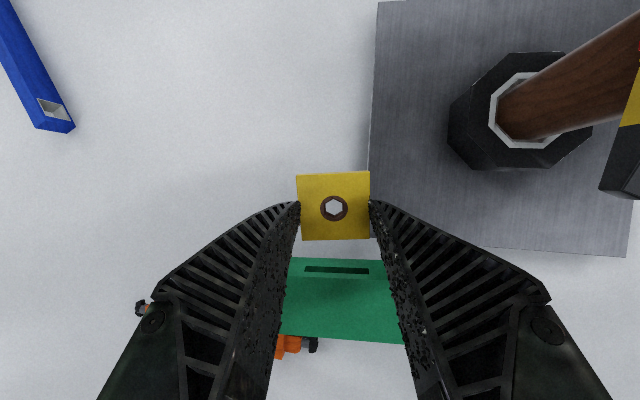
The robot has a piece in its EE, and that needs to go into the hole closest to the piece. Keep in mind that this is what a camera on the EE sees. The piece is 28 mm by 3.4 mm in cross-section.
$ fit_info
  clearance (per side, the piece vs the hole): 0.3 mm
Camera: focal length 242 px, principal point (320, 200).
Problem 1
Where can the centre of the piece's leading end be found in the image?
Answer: (335, 238)

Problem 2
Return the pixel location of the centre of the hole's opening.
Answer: (336, 270)

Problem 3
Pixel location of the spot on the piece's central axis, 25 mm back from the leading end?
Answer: (332, 180)

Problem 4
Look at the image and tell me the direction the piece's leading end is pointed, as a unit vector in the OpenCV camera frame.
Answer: [0.06, 0.94, 0.33]

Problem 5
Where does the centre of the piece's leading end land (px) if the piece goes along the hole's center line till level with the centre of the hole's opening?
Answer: (336, 270)

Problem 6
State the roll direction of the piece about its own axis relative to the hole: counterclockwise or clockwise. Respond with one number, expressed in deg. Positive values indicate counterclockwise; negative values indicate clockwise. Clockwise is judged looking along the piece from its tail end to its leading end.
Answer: 5

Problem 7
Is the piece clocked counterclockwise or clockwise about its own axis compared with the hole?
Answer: Counterclockwise

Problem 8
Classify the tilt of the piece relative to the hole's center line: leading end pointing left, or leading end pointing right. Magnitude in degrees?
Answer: 0 degrees

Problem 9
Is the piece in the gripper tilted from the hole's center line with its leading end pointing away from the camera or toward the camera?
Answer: Toward
